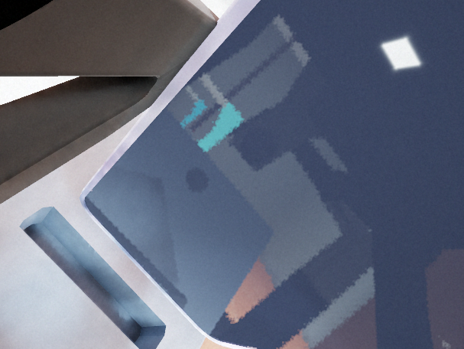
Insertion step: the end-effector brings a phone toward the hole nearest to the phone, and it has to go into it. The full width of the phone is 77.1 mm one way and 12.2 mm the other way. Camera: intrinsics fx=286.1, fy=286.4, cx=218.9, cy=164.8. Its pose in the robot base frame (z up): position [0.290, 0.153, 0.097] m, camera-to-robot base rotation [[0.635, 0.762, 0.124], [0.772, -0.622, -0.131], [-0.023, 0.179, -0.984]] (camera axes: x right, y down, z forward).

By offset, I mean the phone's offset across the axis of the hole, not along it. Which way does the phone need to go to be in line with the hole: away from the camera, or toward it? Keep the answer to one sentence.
It needs to go toward the camera.
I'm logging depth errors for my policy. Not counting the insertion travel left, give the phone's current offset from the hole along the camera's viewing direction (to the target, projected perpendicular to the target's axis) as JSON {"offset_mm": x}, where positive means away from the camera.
{"offset_mm": 10.7}
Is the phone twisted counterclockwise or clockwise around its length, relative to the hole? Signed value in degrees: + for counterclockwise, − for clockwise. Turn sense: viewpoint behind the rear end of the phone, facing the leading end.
1
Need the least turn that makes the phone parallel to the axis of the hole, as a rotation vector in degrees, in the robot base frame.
[-7, -1, 1]
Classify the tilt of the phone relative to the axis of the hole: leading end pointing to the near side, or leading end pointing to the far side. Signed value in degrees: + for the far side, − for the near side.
6
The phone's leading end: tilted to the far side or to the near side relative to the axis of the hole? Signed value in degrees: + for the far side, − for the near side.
6
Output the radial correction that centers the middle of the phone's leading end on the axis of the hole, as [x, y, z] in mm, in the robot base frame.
[-6.5, -5.0, 7.1]
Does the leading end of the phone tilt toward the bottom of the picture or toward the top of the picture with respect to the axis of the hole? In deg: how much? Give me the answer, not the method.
up, 4 deg
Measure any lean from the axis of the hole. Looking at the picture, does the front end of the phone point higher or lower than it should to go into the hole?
higher
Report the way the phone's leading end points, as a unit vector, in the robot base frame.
[-0.02, -0.75, -0.66]
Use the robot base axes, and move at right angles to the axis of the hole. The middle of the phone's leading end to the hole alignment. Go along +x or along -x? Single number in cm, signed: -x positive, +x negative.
0.65
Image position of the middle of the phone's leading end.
(154, 263)
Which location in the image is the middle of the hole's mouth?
(99, 280)
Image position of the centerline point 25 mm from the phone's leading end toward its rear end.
(186, 258)
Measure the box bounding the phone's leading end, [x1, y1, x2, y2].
[82, 190, 217, 335]
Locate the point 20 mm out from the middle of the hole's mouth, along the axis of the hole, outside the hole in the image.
(116, 273)
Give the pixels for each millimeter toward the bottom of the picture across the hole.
2.4
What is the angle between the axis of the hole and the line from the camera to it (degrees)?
19 deg
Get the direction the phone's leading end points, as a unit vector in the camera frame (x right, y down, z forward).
[-0.57, 0.33, 0.75]
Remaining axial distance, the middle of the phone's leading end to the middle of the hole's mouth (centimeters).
3.09 cm
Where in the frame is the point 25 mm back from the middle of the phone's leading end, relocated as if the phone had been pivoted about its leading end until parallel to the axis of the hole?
(190, 250)
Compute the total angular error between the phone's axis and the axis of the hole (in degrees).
7 deg
